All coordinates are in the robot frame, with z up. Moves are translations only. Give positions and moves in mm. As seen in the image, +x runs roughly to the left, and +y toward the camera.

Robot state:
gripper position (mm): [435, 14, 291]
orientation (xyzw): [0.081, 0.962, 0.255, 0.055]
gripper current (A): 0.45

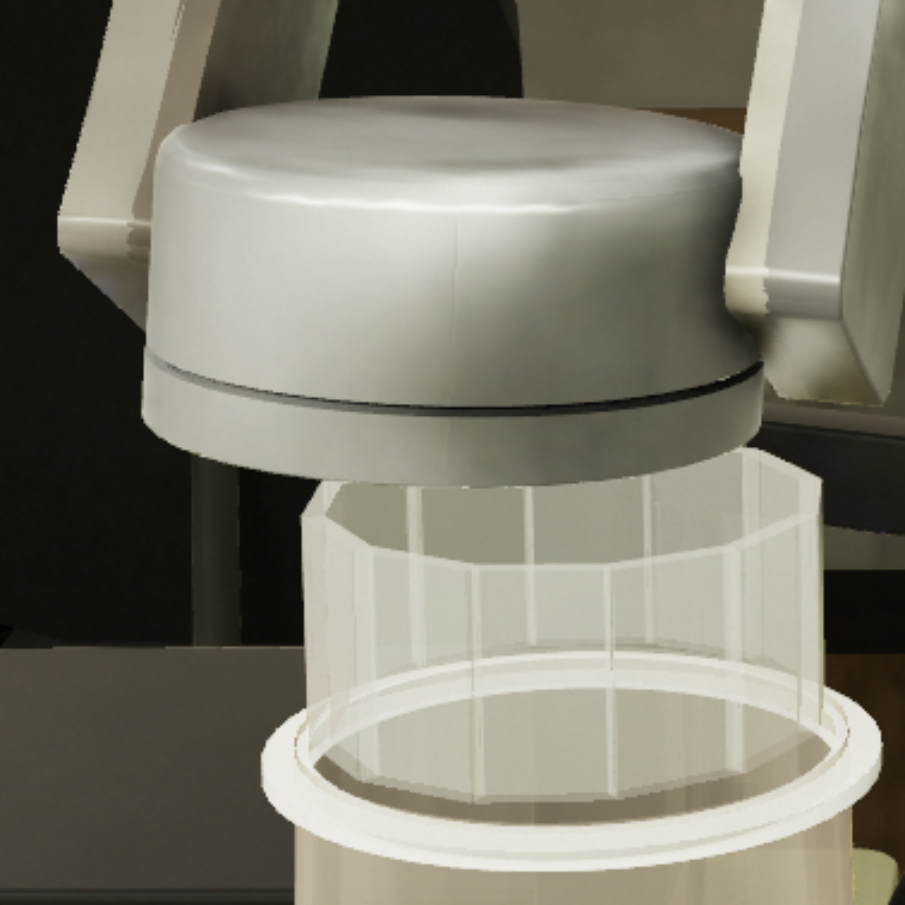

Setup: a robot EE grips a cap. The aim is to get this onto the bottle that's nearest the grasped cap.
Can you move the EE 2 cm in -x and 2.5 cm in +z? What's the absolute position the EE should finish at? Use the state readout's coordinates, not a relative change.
[415, 14, 316]

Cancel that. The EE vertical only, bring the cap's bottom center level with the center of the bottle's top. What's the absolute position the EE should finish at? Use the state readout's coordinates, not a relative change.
[435, 14, 286]
